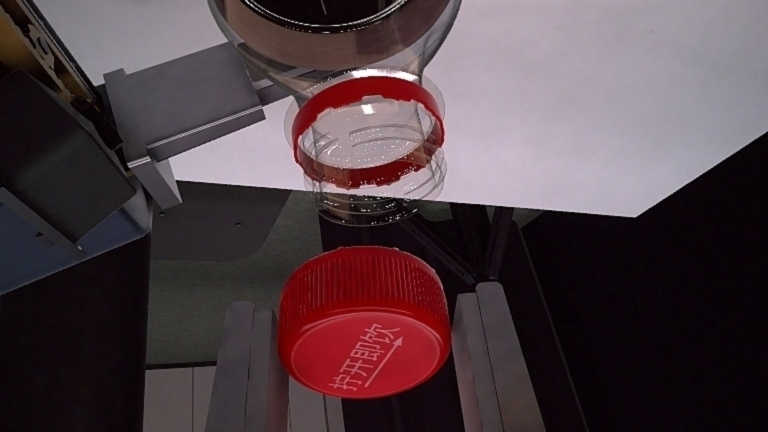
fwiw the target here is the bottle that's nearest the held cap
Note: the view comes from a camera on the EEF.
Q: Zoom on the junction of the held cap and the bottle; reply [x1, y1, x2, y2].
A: [200, 102, 530, 432]
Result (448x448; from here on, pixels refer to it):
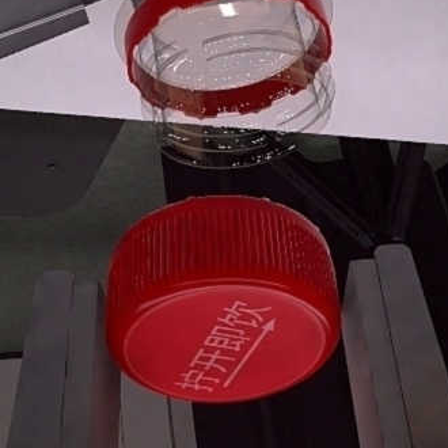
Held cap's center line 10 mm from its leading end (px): (224, 331)
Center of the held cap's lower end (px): (221, 268)
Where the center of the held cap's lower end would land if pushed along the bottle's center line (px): (204, 159)
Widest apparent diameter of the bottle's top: 181 px
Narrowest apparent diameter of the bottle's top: 92 px
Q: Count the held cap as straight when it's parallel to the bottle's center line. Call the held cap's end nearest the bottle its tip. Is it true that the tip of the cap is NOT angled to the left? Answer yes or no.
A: yes
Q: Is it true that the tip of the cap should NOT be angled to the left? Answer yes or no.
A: no
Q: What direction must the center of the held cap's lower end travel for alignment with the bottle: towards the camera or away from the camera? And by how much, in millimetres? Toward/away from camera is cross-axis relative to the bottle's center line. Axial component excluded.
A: Towards, 7.4 mm
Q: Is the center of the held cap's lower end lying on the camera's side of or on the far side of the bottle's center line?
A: Far side
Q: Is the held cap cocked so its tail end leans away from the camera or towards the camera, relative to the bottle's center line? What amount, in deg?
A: Towards, 19°
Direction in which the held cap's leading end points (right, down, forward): [-0.07, -0.68, 0.73]
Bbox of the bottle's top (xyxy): [152, 72, 332, 169]
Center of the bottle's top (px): (243, 126)
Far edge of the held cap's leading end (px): (231, 330)
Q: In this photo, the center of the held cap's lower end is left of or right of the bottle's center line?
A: Left
